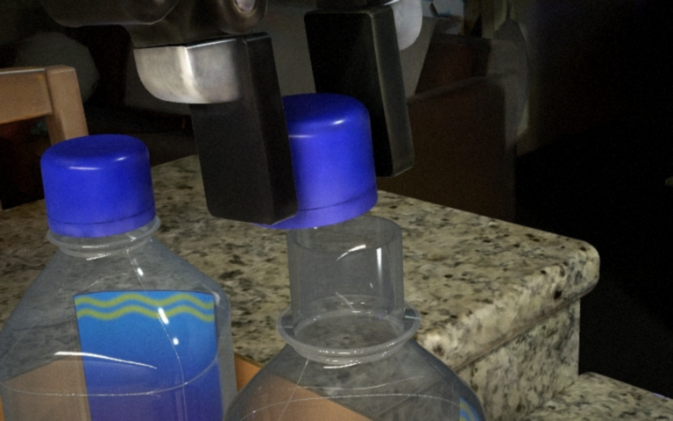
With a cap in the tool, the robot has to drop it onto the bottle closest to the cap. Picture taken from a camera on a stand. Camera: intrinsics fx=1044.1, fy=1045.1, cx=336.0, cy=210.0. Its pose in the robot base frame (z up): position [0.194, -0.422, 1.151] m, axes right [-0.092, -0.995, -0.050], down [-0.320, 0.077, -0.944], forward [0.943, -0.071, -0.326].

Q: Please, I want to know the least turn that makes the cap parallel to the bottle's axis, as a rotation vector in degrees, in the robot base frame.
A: [3, 0, 0]

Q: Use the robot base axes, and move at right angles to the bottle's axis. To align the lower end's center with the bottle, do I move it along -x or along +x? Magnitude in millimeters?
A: 4.4 mm -x

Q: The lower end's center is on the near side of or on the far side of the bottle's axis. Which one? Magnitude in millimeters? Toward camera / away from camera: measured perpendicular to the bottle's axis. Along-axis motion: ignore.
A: 4.0 mm to the far side

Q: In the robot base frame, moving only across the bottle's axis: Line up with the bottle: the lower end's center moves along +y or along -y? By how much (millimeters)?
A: 7.1 mm -y

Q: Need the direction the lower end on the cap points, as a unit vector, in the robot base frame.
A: [0.00, -0.04, -1.00]

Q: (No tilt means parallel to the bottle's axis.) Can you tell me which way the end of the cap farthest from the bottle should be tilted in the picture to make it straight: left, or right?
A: Right

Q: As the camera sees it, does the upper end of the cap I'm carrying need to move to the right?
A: Yes

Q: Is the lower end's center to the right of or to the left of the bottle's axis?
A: Left

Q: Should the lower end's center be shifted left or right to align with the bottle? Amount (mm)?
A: 7.4 mm right

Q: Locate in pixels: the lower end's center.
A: [308, 205]

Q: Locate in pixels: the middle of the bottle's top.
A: [344, 233]

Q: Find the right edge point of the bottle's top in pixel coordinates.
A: [402, 230]

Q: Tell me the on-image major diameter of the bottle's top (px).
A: 116

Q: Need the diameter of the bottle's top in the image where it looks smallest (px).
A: 40

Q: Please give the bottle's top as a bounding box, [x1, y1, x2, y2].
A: [286, 213, 402, 254]

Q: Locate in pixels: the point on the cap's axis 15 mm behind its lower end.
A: [301, 139]

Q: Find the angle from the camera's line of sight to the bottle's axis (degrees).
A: 70

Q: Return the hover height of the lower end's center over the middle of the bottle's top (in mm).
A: 5.6

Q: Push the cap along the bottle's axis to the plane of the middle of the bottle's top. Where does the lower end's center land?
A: [310, 229]
